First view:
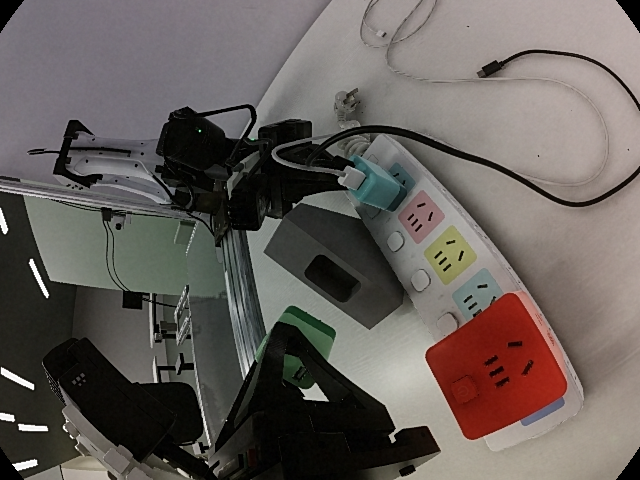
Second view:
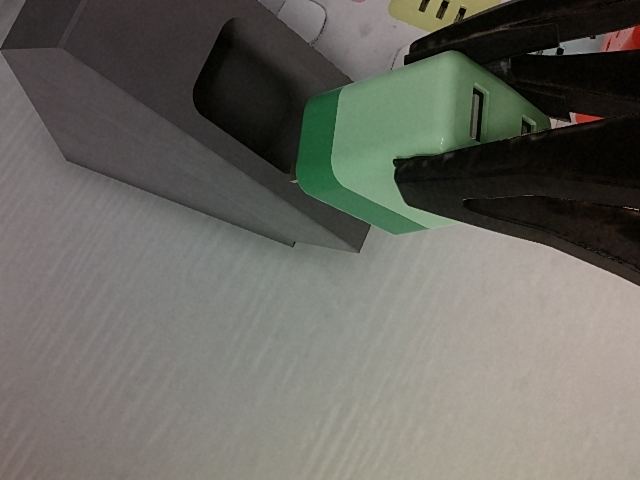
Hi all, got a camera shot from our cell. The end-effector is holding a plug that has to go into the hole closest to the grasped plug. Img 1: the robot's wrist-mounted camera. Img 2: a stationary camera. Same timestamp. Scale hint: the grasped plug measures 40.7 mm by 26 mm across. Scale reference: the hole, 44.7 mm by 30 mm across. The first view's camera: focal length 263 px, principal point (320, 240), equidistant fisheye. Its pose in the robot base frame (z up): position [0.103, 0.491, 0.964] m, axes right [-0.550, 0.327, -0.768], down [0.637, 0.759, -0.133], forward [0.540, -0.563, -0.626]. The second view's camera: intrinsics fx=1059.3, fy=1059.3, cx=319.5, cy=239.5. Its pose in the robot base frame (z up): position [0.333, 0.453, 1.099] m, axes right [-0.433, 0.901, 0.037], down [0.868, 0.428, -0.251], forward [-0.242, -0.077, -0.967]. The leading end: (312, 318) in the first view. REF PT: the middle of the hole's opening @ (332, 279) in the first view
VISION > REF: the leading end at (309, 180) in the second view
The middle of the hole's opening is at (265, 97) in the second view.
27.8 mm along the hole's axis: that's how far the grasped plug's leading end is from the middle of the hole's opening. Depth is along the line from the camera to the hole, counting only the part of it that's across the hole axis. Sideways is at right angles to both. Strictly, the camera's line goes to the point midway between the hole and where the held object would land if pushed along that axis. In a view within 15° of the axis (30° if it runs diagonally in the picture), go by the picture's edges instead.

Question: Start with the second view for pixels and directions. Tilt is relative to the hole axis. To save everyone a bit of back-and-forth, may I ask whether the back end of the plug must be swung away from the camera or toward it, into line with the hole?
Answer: Toward
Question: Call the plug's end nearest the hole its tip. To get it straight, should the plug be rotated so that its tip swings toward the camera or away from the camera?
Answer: Away from the camera
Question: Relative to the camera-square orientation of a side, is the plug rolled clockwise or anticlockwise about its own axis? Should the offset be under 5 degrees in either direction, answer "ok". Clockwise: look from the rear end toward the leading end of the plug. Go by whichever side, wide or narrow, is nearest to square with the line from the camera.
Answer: clockwise
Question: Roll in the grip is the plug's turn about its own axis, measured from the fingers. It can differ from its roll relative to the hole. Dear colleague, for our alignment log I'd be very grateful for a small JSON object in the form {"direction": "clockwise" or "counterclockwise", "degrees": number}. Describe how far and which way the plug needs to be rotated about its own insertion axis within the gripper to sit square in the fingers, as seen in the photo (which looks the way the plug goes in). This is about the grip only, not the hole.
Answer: {"direction": "clockwise", "degrees": 2}
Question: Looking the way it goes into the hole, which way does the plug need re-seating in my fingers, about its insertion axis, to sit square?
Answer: Clockwise
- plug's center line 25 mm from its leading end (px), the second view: (380, 161)
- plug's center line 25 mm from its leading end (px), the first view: (303, 334)
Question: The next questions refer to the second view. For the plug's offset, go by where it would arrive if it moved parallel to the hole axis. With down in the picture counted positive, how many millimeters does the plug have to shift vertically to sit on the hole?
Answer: -21.3 mm
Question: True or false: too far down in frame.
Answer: True
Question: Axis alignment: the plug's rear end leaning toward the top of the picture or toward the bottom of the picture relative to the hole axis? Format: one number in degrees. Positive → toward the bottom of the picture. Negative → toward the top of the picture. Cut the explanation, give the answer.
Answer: -15
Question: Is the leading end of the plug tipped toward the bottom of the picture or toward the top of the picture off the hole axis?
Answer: down
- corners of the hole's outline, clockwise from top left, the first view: (319, 251), (364, 285), (343, 305), (301, 274)
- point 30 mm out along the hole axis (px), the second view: (335, 100)
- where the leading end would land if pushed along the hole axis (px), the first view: (323, 297)
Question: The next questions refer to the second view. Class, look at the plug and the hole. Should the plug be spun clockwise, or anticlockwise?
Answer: clockwise
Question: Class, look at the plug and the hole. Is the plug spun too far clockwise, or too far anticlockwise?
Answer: anticlockwise
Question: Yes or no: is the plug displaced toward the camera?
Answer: Yes
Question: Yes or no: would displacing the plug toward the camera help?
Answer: No
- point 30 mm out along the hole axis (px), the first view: (320, 302)
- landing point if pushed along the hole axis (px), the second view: (245, 172)
